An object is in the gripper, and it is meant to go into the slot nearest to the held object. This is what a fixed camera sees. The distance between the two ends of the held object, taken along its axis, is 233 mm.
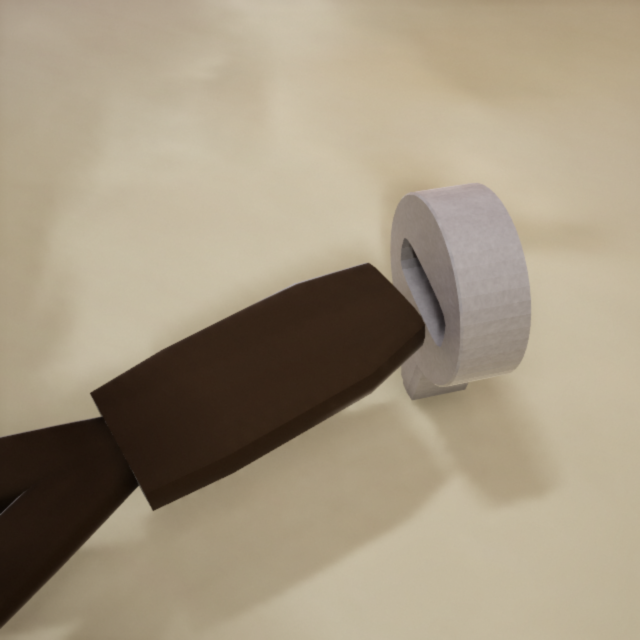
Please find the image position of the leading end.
[394, 302]
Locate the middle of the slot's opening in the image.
[421, 290]
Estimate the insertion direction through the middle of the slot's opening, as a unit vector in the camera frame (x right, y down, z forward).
[0.97, -0.17, 0.18]
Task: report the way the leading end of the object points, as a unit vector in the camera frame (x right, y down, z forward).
[0.82, -0.46, 0.34]
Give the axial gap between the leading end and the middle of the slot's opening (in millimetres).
8.4
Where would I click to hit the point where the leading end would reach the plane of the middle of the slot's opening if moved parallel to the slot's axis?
[423, 297]
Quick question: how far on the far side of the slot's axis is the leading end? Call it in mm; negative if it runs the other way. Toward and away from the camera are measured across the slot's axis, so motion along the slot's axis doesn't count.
-0.6
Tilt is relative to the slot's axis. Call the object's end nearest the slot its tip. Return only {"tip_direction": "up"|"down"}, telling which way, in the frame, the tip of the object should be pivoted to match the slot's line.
{"tip_direction": "down"}
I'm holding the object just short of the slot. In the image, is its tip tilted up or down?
Up
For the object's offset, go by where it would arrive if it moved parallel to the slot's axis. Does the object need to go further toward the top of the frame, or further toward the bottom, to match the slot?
Further toward the top
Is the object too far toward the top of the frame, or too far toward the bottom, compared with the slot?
Too far toward the bottom
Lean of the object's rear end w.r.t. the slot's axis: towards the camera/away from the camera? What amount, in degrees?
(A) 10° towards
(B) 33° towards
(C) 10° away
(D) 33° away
A
